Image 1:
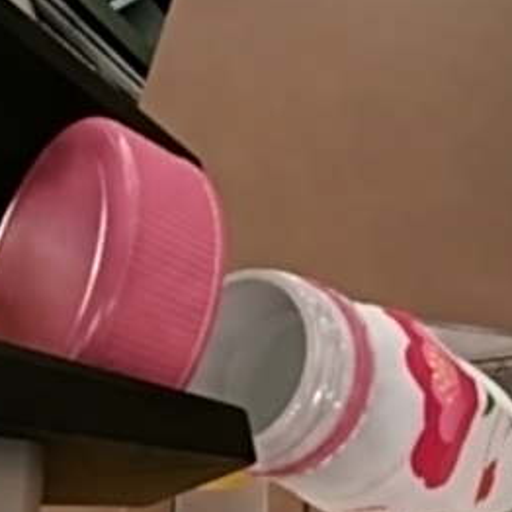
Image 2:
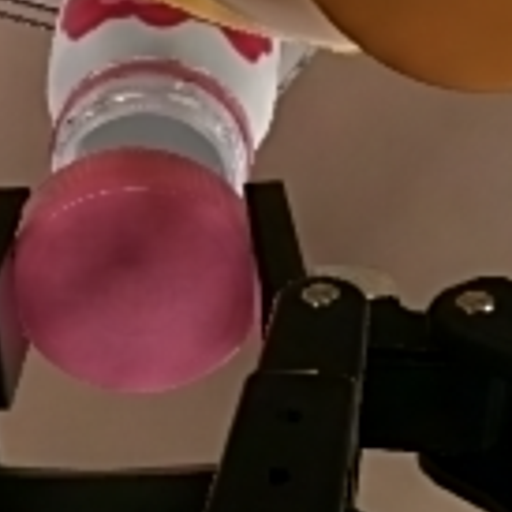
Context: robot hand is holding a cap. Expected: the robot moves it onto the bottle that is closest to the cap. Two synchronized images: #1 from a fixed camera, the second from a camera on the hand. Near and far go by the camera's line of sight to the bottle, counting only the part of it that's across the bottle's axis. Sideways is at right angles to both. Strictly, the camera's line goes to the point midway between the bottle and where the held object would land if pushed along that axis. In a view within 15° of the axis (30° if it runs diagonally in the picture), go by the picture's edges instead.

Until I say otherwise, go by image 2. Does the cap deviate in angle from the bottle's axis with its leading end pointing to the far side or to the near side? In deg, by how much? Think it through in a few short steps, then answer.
If it were straight, the cap would be seen about 33° from end-on
It's seen about 27° from end-on
Its tail end leans 33 - 27 = 6° to the near side, so its leading end points to the far side
So: Far side, 6°
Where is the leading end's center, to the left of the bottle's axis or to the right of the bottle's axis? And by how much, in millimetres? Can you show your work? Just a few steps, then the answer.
Leading end at [137, 261], bottle at [146, 186]
Gap along the axis ≈ 26.2 mm
Pushed straight on, it lands at [148, 188]
Its miss has a component of 2.2 px right
Scale that way ≈ 5.31 px/mm
Offset = 2.2 / 5.31 = 0.4 mm
So: Right, 0.4 mm
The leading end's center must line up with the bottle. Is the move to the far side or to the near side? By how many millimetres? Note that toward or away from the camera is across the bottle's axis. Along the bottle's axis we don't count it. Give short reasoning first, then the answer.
Image 2: leading end at [137, 261], bottle at [146, 186]
Image 1: leading end at [116, 308], bottle at [230, 359]
Let g be the gap along the axis, d the offset away from image 2's camera, and s the offset to the right in image 2
s ≈ 0.4 mm
In image 2 it looks 12.7 mm out along the axis: 0.47 g + 0.88 d = 12.7
In image 1 it looks 17.0 mm out along the axis: 0.65 g - 0.65 d + 0.39 s = 17.0
Solving: g = 26.3 mm, d = 0.4 mm
So: Near side, 0.4 mm
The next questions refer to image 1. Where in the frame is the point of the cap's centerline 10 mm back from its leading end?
[46, 281]
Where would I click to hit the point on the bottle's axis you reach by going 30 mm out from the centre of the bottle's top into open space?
[91, 302]
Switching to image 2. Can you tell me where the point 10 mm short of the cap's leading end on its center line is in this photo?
[134, 289]
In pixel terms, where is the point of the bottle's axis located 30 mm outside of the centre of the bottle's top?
[133, 271]
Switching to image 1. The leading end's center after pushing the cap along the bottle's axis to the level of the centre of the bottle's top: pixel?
[232, 356]
